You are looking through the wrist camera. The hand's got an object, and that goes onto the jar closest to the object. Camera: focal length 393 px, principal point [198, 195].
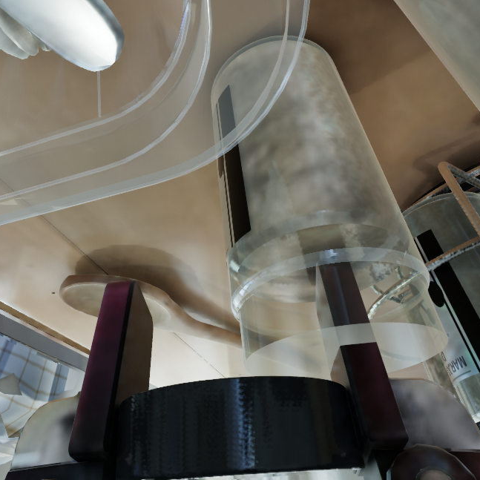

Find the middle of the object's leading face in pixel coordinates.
[232, 401]

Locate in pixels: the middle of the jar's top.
[341, 359]

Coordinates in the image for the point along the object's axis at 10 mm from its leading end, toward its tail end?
[237, 461]

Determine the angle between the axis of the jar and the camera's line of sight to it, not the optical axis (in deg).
76

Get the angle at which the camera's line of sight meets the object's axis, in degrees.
81

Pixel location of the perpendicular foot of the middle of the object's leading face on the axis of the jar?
[349, 389]

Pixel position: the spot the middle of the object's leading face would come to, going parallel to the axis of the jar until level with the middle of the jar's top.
[229, 372]

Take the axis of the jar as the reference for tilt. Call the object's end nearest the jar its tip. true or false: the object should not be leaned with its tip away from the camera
false
